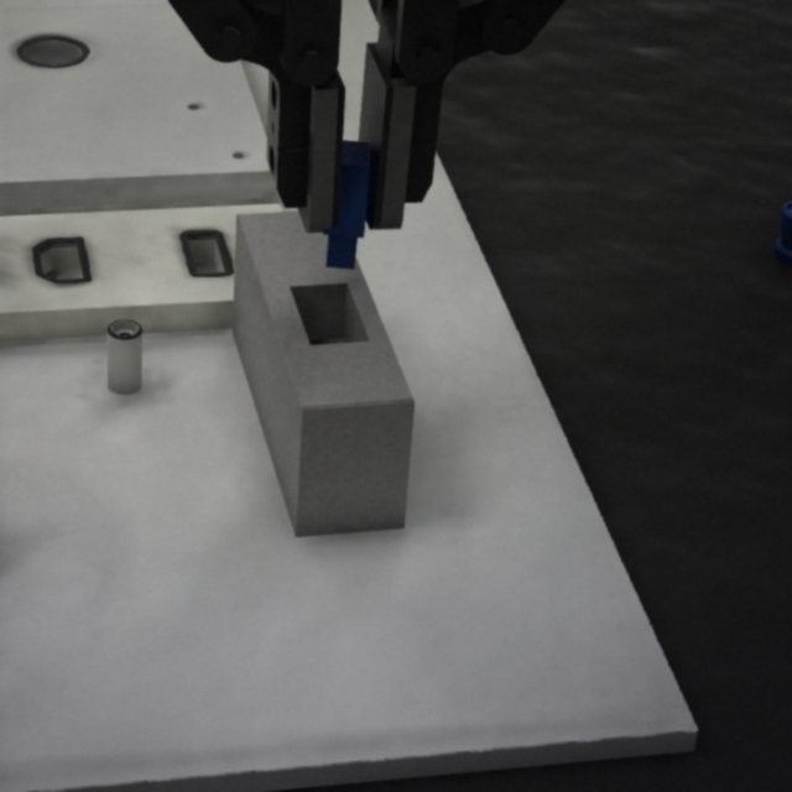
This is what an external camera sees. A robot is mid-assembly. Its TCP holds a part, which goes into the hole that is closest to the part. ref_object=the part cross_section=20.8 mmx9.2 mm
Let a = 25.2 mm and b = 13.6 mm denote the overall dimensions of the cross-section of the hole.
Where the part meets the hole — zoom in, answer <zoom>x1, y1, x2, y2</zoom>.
<zoom>200, 100, 500, 400</zoom>
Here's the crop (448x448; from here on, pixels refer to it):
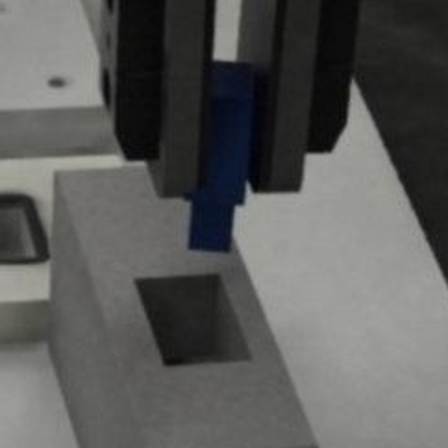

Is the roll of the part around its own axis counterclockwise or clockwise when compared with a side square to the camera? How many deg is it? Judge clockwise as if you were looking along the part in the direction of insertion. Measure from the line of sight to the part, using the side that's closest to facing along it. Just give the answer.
1 degree counterclockwise

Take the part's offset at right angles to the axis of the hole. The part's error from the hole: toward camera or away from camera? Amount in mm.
Away from camera, 10 mm.

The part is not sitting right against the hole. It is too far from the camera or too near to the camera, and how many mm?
Too far from the camera, by 10 mm.

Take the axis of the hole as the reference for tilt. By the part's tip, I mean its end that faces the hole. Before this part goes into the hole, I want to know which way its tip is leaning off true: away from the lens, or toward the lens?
Away from the lens

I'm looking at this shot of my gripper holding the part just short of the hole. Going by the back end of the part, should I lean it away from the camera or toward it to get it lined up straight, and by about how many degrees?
Away from the camera, 6°

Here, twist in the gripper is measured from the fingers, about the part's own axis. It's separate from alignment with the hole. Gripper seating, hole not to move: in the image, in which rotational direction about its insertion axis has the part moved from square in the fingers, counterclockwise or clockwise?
Clockwise

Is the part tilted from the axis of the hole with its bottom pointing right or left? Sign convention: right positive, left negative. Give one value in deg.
-2

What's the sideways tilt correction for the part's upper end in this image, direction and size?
Left, 2°

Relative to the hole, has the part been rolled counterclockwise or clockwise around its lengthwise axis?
clockwise

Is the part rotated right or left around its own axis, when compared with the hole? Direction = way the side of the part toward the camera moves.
left

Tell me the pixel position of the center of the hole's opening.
(192, 319)

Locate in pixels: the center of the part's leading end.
(211, 216)

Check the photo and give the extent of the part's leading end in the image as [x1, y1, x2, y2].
[187, 179, 234, 253]

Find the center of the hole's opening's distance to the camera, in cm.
57.2 cm

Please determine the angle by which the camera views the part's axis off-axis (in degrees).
54

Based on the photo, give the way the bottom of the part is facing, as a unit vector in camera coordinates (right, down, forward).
[-0.10, 0.76, 0.64]

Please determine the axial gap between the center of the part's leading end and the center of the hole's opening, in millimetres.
12

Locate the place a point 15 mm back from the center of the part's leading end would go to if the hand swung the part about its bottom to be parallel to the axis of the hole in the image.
(216, 130)

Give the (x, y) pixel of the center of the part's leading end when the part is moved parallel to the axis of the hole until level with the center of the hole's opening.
(206, 285)
